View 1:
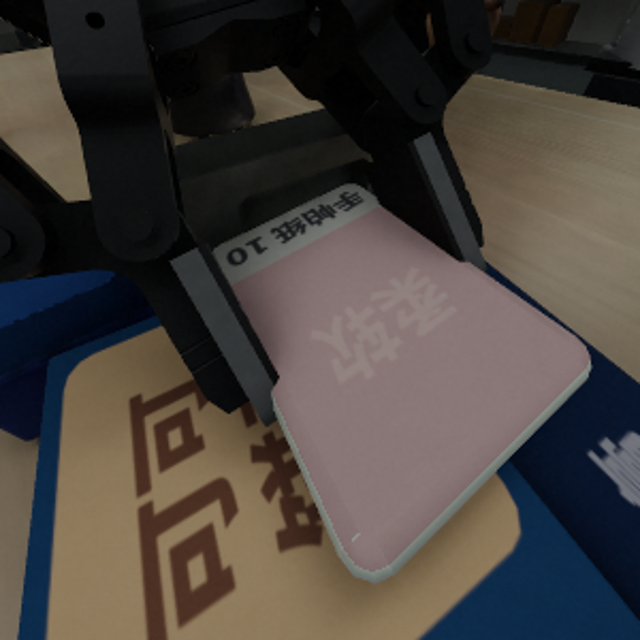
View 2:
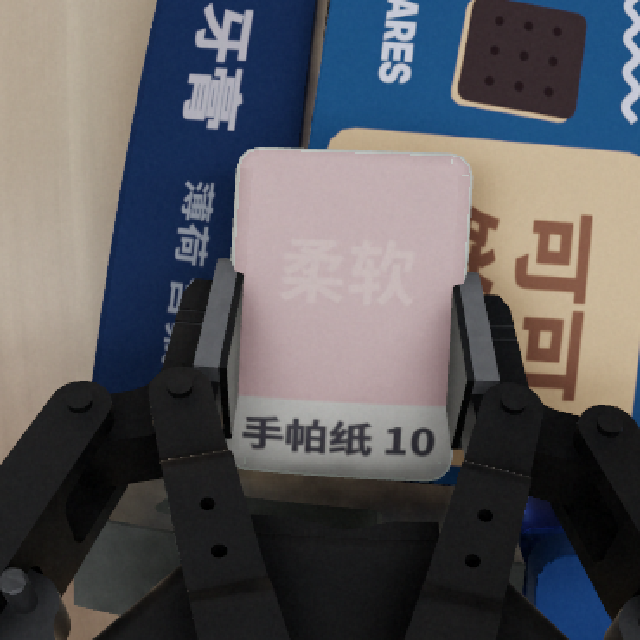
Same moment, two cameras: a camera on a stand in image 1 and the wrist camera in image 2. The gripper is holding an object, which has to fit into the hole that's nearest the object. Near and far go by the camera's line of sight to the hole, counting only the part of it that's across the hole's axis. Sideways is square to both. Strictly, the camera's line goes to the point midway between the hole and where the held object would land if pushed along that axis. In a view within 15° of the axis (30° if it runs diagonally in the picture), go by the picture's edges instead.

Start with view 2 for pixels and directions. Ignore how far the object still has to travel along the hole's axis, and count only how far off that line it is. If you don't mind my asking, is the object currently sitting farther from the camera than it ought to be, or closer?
closer
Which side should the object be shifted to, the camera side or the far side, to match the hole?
The far side, 4.5 mm.
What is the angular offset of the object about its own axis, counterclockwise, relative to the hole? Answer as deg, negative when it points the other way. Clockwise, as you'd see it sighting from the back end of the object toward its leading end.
7
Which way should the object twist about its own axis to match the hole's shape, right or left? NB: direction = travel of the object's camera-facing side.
Left
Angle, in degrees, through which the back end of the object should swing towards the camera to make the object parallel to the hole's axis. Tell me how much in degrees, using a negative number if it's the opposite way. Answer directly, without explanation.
1
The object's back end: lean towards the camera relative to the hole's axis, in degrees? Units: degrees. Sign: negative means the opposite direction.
-1
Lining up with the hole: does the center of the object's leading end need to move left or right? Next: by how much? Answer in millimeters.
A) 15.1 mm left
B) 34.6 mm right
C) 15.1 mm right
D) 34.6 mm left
A
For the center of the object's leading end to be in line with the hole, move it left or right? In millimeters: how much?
Left, 15.1 mm
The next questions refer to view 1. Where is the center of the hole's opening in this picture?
[310, 204]
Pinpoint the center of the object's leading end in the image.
[289, 234]
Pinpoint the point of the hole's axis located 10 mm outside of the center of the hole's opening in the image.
[324, 218]
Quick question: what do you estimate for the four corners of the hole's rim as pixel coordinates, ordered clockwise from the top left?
[236, 200], [370, 155], [365, 207], [248, 254]
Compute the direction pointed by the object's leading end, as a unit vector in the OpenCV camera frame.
[-0.50, -0.58, 0.64]
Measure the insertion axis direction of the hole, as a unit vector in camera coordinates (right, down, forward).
[-0.50, -0.57, 0.65]
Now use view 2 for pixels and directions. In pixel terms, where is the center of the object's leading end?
[335, 470]
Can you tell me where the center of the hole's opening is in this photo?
[270, 513]
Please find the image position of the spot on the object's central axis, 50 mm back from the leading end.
[349, 264]
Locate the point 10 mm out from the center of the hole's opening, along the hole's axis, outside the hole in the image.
[271, 474]
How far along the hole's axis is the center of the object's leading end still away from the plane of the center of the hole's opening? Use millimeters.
13.2 mm
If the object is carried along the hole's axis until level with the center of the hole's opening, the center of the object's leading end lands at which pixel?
[332, 522]
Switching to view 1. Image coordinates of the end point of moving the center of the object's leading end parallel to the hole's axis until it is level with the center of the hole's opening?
[272, 213]
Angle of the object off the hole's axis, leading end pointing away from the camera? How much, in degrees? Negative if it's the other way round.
-1
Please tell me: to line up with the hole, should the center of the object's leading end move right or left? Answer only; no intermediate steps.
Right
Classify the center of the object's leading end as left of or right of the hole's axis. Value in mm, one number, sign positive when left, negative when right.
12.6
